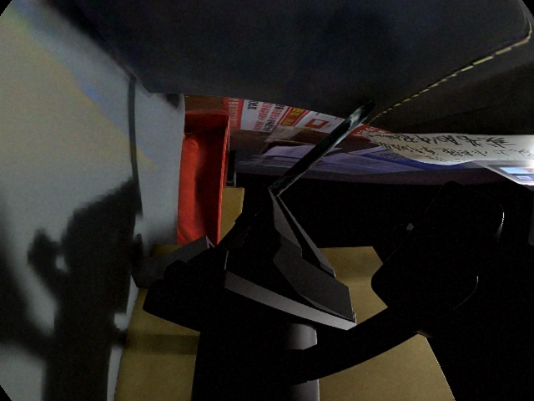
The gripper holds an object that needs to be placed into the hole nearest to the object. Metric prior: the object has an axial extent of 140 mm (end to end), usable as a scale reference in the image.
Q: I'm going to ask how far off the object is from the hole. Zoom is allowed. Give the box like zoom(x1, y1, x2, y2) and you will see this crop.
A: zoom(170, 200, 270, 300)
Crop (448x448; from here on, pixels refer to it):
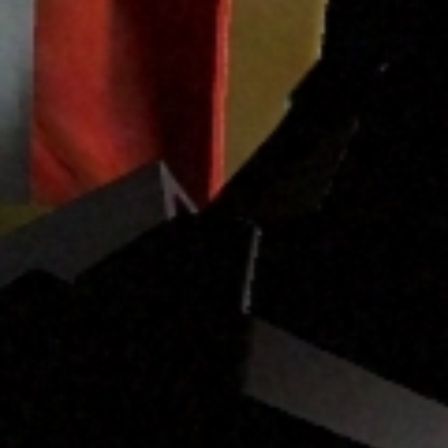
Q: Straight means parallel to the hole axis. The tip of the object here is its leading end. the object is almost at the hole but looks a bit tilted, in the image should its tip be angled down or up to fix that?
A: its tip should be angled up.
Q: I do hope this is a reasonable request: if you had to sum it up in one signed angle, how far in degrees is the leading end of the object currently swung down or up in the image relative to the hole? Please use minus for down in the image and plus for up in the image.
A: -12°
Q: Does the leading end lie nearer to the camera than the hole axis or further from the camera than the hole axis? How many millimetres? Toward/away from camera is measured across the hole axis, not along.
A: Can't tell exactly from this view: probably between 1.0 mm further and 13.0 mm further. A closer look or another angle would help.
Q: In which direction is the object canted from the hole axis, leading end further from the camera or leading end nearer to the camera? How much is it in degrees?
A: further, 24°
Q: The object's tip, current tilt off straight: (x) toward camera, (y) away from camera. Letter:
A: y
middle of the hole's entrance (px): [187, 221]
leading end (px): [296, 110]
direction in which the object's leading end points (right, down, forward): [-0.71, 0.62, 0.32]
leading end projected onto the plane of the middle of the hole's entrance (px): [174, 172]
